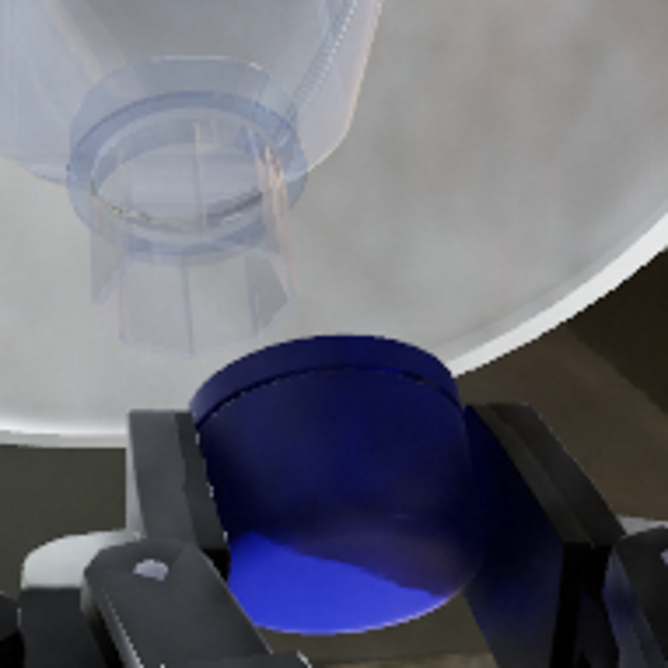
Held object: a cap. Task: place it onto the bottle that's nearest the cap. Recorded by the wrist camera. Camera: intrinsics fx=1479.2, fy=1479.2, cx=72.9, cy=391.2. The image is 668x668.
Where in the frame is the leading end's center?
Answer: (320, 413)
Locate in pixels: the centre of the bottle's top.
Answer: (197, 302)
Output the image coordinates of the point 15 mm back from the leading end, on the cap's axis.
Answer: (336, 527)
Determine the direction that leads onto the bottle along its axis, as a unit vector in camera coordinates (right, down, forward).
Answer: [-0.02, -0.84, 0.55]
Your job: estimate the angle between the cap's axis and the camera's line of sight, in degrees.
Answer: 58
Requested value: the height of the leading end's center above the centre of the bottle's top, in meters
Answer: 0.020
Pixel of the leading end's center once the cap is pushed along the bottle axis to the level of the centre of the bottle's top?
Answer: (302, 278)
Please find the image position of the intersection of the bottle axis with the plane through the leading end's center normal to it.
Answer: (208, 436)
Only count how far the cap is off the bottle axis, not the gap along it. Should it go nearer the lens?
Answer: No
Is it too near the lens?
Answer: Yes
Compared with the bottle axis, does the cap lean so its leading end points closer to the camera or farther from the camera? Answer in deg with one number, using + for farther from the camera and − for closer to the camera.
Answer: 1
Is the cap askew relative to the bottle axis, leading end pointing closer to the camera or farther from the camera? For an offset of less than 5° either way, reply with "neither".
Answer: neither
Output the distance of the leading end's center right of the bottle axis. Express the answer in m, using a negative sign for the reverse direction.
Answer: 0.013
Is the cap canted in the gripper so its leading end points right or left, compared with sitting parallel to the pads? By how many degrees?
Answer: 0°
